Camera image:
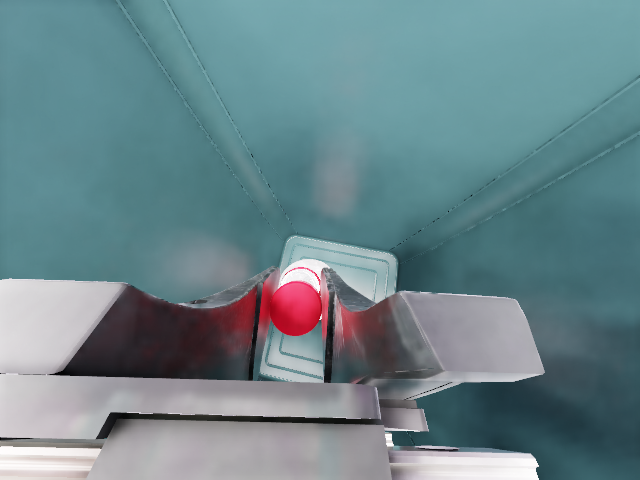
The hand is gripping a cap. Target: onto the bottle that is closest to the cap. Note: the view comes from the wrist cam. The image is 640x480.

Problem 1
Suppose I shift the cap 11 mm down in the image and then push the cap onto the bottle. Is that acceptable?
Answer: No. That move goes the wrong way. Swing the cap's back end 3° left and 5° up in the image, pivoting on its leading end. Move the cap 11 mm up in the image. Then slide it straight on.

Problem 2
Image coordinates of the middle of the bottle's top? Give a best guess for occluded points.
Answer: (297, 287)

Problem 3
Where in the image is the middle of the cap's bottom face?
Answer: (297, 304)

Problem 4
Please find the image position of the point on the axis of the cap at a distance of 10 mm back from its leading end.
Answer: (296, 307)

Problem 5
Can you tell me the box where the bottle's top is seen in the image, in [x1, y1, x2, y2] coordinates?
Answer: [279, 269, 315, 306]

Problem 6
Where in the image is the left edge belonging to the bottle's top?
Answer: (279, 287)

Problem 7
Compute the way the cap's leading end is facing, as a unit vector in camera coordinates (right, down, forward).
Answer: [-0.01, 0.17, 0.99]

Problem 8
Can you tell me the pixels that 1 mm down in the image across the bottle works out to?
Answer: 1.5

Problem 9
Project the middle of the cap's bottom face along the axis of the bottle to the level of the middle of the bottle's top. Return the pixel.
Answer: (298, 304)
